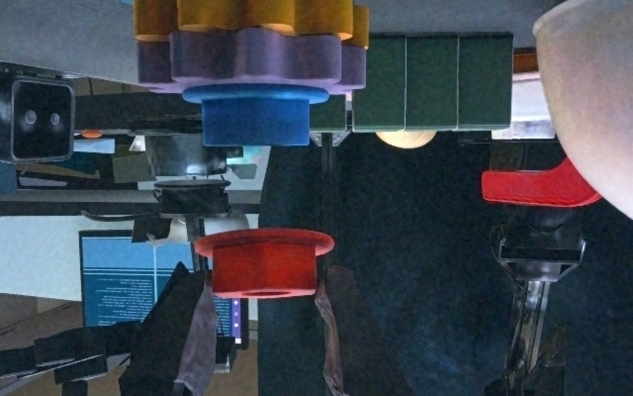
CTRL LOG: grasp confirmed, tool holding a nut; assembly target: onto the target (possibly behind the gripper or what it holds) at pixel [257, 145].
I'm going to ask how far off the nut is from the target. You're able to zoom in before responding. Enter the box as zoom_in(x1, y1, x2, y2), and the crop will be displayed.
zoom_in(130, 110, 340, 320)
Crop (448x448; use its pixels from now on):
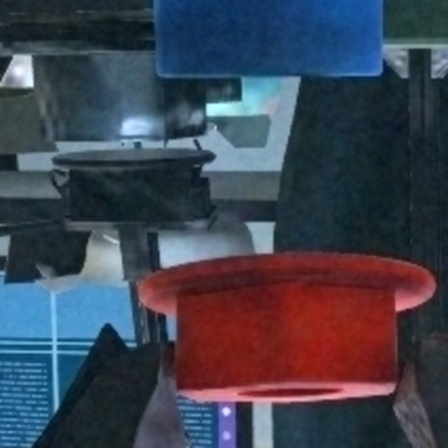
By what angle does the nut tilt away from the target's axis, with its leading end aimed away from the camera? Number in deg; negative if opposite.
21
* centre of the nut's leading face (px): (289, 281)
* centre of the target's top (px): (272, 76)
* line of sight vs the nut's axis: 80 degrees
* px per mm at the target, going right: 8.8
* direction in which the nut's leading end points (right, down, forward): [-0.04, -0.96, 0.26]
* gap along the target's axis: 23.9 mm
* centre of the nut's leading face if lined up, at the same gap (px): (277, 284)
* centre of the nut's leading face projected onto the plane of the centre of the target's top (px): (284, 76)
